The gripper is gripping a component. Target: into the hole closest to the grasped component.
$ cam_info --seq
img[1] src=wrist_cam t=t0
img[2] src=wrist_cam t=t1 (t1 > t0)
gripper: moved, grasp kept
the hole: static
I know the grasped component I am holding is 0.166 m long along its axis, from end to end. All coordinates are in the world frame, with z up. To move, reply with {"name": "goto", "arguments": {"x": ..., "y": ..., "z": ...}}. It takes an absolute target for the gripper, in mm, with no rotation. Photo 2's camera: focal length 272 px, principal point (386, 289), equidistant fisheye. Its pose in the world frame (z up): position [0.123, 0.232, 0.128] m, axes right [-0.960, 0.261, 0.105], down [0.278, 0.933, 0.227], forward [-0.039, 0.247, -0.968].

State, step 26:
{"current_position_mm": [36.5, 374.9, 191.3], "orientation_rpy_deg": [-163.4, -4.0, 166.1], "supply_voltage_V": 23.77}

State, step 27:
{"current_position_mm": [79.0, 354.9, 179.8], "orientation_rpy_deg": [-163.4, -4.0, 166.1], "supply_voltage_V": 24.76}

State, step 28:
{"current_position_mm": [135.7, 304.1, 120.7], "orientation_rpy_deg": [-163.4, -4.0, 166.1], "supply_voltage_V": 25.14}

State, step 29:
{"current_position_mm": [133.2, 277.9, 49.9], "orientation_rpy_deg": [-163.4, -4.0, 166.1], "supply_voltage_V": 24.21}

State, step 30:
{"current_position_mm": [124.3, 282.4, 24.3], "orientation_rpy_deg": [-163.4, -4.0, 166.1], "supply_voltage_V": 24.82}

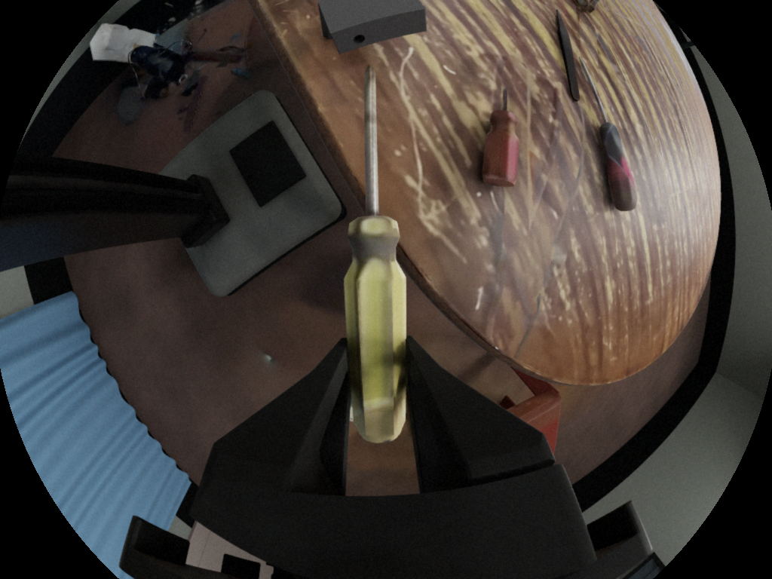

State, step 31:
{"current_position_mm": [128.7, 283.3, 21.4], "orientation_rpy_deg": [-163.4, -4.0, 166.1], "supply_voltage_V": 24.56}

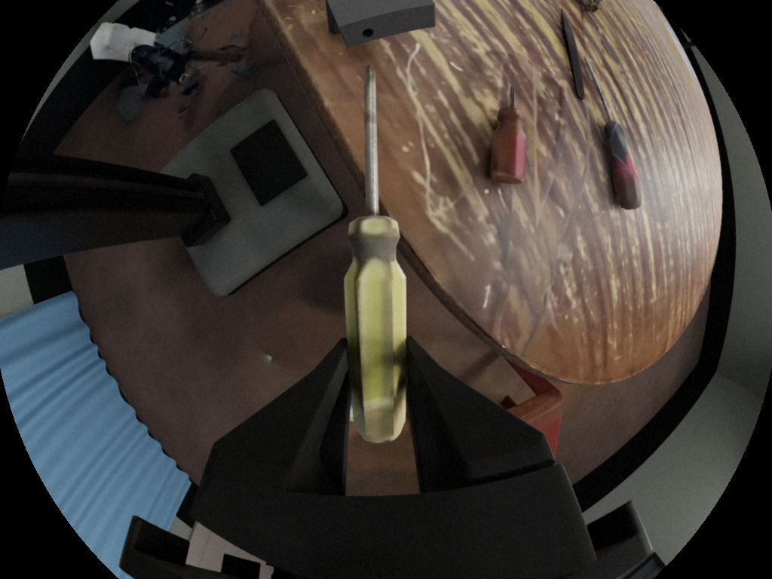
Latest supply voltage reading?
24.56 V

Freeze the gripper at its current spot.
{"name": "goto", "arguments": {"x": 128.7, "y": 283.3, "z": 21.4}}
